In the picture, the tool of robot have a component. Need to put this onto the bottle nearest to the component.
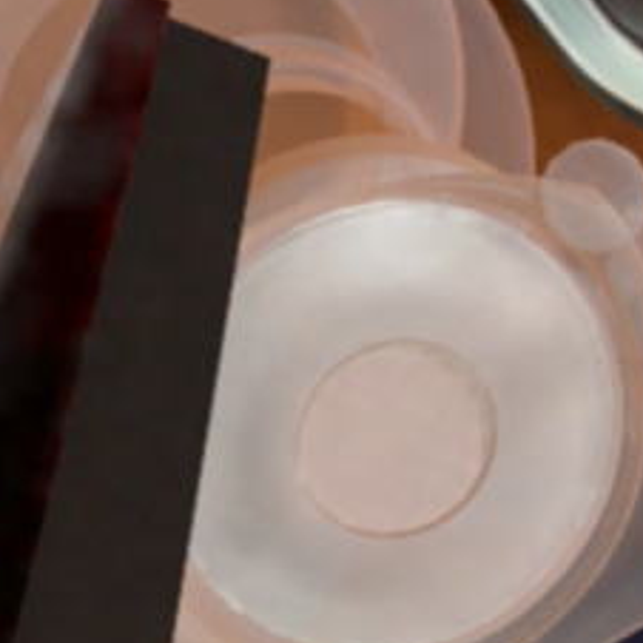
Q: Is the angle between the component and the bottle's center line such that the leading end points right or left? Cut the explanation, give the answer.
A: right
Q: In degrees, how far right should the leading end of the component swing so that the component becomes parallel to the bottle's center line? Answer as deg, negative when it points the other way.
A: -5.0
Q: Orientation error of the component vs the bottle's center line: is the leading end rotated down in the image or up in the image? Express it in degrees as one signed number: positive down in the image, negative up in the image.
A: -2.7
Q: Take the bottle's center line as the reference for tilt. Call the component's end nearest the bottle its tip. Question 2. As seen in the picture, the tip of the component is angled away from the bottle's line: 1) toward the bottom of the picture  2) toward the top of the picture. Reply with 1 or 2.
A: 2
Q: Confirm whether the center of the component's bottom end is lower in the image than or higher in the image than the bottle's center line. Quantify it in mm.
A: lower, 2 mm
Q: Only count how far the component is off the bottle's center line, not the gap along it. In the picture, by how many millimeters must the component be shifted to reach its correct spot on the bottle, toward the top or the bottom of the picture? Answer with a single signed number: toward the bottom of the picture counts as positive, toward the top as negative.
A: -2 mm
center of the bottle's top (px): (288, 255)
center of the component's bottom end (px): (364, 366)
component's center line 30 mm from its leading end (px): (441, 536)
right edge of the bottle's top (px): (467, 241)
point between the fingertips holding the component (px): (483, 236)
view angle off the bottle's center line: 18.8°
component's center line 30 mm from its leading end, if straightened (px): (480, 510)
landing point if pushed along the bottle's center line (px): (291, 275)
